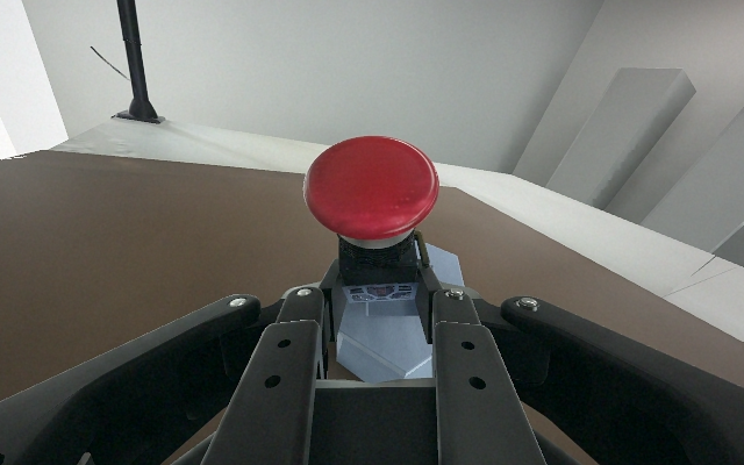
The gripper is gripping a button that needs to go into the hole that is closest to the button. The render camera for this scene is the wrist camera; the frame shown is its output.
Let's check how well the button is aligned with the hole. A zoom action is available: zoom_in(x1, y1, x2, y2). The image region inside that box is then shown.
zoom_in(280, 90, 510, 320)
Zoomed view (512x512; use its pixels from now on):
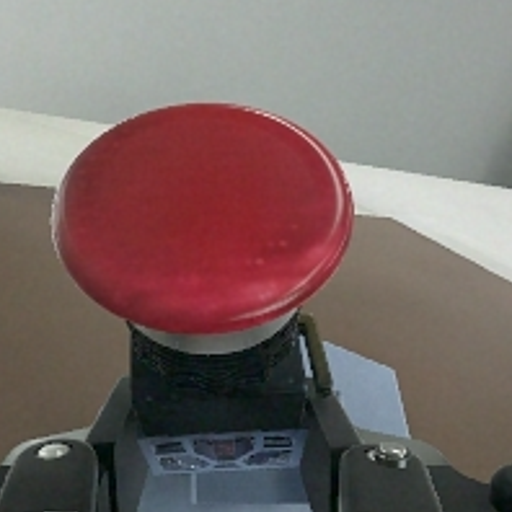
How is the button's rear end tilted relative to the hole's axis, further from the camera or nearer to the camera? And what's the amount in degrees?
0.9 degrees nearer
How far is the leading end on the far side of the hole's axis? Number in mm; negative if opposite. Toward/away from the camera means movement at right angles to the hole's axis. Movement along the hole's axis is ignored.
1
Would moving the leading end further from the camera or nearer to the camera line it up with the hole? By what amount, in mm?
1 mm nearer
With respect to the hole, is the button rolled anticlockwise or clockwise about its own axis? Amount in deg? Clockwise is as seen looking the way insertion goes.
2.2 degrees anticlockwise
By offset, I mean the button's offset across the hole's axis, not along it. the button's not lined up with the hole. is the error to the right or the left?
to the left
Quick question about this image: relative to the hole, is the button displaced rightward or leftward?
It's displaced leftward.
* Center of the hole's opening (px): x=267, y=443
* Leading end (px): x=223, y=428
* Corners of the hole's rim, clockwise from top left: x=189, y=393, x=341, y=389, x=359, y=502, x=186, y=505
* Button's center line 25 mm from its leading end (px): x=216, y=381
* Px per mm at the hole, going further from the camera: 3.7
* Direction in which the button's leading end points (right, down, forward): [0.09, 0.56, 0.82]
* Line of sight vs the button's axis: 22.8 degrees
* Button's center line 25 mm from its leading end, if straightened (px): x=217, y=379
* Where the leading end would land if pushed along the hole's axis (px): x=224, y=440
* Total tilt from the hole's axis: 1.0 degrees
